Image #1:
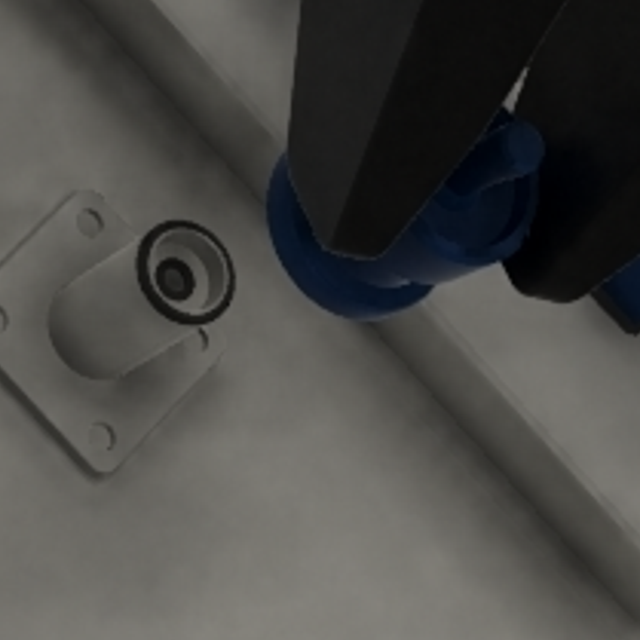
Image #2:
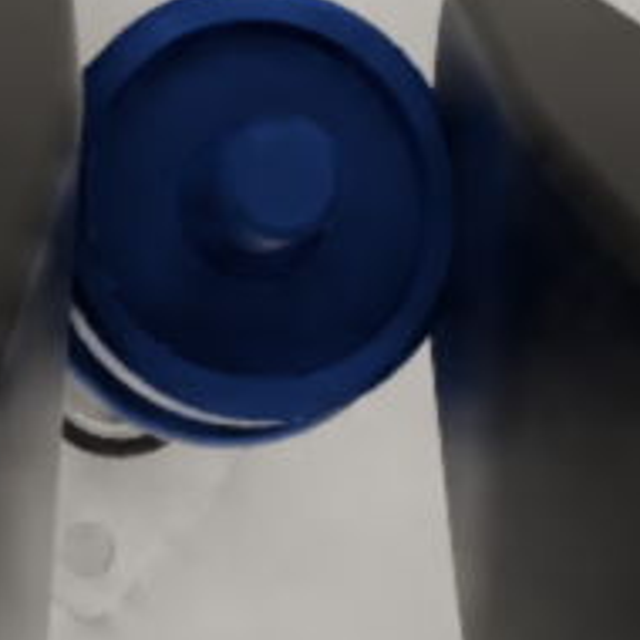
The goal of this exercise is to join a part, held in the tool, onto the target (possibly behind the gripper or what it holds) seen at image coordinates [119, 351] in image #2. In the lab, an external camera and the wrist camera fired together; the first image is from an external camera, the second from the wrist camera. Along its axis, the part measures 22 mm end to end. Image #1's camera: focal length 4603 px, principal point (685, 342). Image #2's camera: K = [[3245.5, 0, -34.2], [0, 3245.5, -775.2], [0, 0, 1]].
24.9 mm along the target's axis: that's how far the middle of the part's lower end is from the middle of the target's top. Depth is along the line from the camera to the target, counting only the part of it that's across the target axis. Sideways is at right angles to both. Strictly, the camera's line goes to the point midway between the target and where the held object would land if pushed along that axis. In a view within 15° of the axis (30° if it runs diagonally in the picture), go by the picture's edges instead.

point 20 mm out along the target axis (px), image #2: (182, 359)
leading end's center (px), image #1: (348, 224)
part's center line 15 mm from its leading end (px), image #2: (259, 195)
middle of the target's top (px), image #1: (188, 271)
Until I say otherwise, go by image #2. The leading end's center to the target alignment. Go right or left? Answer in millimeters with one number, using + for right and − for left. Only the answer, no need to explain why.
-1
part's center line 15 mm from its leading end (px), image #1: (467, 171)
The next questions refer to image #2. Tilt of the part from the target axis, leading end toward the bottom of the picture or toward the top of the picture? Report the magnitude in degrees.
3° down
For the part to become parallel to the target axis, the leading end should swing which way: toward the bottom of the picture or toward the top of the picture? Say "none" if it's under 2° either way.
up
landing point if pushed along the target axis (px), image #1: (183, 324)
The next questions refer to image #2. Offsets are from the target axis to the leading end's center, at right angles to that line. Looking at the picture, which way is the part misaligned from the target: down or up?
Up
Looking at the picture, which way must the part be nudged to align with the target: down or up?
Down
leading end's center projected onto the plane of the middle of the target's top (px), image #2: (132, 244)
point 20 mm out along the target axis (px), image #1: (319, 189)
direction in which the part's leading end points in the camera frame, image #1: [-0.60, 0.22, 0.77]
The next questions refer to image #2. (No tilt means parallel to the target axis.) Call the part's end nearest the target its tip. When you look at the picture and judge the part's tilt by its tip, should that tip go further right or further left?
The tip should go further left.
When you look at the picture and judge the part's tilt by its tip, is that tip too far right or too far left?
The tip is too far right.
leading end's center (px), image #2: (216, 232)
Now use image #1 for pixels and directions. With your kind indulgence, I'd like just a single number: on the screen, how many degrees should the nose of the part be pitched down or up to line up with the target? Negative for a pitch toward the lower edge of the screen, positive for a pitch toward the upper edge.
-4°
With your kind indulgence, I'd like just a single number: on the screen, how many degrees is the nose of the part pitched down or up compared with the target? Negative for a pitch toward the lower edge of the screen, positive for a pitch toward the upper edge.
+4°
